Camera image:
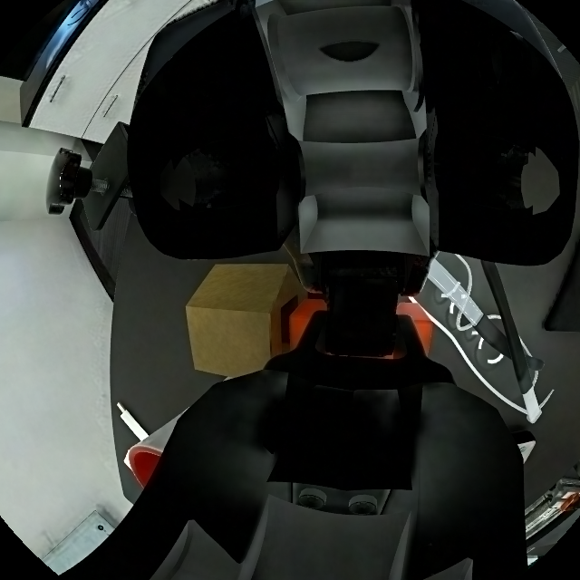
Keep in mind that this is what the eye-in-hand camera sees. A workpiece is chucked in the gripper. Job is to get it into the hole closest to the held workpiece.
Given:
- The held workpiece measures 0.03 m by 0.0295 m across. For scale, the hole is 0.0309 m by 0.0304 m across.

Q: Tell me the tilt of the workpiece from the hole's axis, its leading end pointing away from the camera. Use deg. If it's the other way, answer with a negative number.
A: 0
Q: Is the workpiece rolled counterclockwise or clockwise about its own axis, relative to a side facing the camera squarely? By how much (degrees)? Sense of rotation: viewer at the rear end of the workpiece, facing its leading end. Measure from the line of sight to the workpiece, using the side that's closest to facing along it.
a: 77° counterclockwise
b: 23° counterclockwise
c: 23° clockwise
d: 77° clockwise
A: b
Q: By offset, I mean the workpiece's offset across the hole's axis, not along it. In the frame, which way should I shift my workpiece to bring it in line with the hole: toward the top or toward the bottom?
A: top
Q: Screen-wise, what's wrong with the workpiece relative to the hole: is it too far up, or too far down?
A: It's too far down on the screen.
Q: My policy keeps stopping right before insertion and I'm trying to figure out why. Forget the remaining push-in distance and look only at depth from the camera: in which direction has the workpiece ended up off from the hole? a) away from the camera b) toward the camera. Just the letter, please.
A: b
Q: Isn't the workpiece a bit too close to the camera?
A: Yes
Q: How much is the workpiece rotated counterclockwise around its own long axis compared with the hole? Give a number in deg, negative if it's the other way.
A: 1
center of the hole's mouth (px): (290, 328)
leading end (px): (297, 334)
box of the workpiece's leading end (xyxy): [288, 298, 304, 375]
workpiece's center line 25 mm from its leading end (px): (348, 337)
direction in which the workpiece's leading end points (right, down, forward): [-0.96, -0.03, 0.28]
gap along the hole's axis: 0.51 cm
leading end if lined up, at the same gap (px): (300, 329)
